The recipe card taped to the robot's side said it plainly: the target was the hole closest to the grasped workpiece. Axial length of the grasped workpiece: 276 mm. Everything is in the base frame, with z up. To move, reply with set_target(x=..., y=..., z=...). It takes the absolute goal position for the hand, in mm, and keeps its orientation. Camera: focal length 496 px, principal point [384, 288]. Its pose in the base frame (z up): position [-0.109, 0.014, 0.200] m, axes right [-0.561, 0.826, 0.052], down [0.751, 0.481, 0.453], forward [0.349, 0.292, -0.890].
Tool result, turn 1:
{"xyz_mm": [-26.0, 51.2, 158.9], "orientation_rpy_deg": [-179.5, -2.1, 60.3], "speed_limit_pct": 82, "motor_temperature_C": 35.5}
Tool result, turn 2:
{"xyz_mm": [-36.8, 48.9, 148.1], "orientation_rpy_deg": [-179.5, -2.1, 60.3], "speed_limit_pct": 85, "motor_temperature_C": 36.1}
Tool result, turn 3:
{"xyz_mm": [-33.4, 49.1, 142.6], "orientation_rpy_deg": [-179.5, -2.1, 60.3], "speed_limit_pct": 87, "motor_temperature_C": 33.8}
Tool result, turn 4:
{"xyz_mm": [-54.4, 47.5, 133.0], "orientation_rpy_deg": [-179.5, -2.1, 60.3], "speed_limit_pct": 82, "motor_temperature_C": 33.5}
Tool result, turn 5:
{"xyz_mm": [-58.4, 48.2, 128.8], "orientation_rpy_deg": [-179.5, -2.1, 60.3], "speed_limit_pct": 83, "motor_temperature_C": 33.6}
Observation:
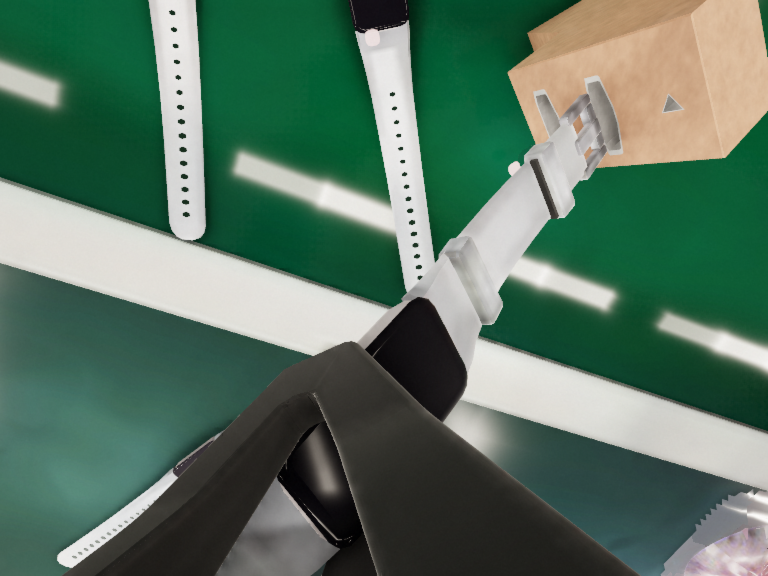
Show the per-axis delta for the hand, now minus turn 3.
[-25.0, -0.9, -13.8]
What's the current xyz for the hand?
[-58.4, 48.2, 128.8]
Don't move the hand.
set_target(x=-58.4, y=48.2, z=128.8)
